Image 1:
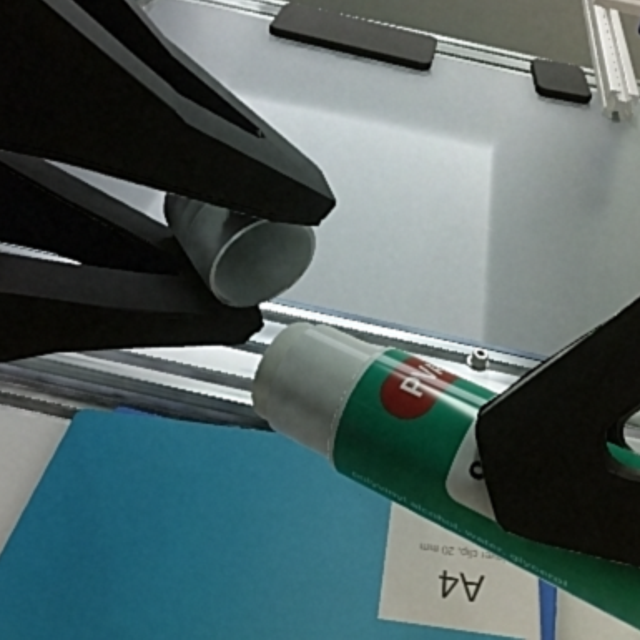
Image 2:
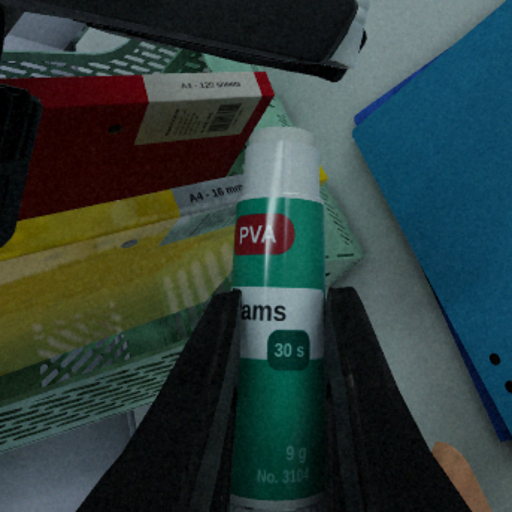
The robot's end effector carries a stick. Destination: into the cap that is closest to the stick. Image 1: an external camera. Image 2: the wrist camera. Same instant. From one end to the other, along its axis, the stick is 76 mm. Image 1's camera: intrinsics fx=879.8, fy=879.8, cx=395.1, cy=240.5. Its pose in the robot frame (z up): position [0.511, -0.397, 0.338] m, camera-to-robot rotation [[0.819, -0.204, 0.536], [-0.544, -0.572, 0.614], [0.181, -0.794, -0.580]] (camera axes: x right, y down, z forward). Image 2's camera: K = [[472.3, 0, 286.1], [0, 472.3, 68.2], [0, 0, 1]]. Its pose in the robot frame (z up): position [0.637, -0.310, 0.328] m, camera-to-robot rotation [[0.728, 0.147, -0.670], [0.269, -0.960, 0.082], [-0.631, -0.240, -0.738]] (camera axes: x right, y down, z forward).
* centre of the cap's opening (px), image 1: (264, 262)
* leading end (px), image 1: (281, 367)
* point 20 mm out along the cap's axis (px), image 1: (323, 343)
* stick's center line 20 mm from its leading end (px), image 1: (393, 422)
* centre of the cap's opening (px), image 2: (311, 58)
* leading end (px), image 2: (282, 136)
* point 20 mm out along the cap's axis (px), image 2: (289, 145)
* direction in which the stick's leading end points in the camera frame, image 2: [0.02, -0.89, 0.45]
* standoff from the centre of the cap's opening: 19.0 mm
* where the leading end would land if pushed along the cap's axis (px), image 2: (301, 58)
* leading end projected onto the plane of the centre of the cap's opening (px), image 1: (228, 288)

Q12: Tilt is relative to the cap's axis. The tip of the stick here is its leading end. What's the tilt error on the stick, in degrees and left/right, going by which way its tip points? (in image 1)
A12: 26° left

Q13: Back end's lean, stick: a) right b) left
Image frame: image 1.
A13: a

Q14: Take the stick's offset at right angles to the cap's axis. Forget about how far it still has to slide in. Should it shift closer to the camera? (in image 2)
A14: Yes

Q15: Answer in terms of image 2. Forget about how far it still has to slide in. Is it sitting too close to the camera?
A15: No
